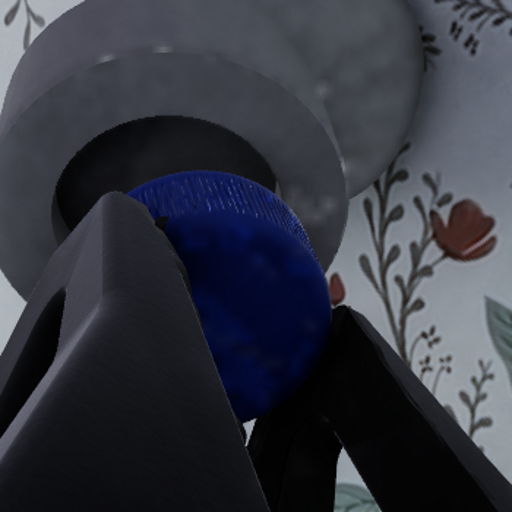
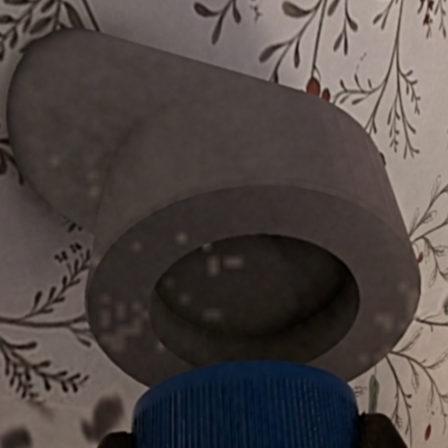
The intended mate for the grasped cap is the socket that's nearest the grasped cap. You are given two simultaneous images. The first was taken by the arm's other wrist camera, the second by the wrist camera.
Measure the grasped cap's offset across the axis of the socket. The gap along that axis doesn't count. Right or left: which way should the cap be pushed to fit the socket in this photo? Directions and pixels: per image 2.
It should be pushed to the right.
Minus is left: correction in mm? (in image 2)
2.4 mm
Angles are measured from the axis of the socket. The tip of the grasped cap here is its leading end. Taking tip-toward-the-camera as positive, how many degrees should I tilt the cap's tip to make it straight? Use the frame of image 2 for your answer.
-10 degrees
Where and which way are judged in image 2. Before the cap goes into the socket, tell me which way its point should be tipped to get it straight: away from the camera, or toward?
Away
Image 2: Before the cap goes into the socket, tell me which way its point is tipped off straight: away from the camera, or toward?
Toward
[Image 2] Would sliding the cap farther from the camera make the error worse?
Yes
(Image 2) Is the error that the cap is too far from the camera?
Yes
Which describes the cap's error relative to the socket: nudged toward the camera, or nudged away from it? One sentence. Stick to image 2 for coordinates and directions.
It's nudged away from the camera.
